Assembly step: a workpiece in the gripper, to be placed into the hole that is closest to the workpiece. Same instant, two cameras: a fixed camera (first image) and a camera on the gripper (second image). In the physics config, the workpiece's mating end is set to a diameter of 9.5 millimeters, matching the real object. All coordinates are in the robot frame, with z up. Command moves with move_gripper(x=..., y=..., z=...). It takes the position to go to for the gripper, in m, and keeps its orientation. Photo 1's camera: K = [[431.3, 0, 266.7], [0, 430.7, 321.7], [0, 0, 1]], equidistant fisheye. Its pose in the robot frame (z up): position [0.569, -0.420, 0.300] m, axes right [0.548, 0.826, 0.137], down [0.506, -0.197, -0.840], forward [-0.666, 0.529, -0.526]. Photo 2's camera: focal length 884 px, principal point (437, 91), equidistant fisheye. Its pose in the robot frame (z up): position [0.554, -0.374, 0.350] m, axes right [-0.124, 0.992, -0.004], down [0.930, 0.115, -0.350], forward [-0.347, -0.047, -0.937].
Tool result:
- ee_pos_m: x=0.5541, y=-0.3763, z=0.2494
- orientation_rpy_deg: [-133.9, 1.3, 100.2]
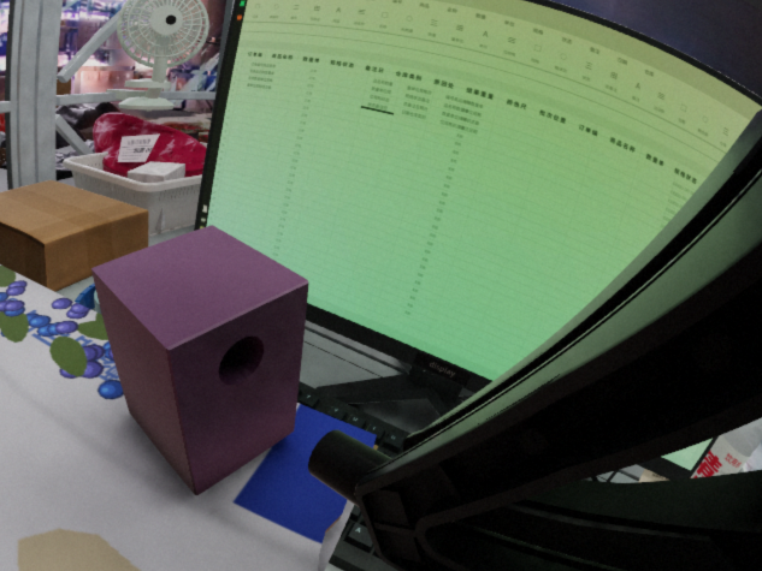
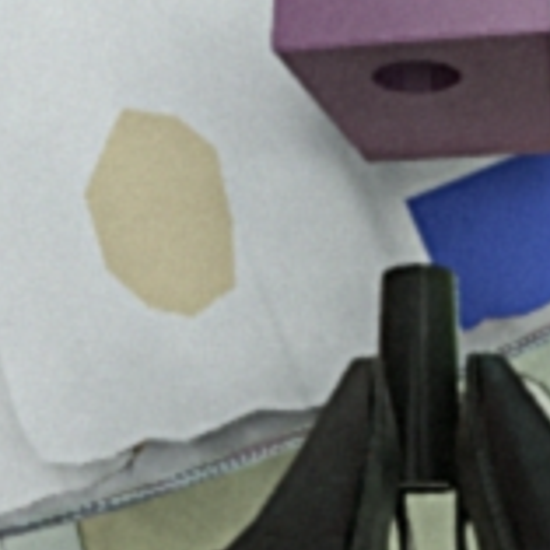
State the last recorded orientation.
[-133.9, 1.3, 100.2]
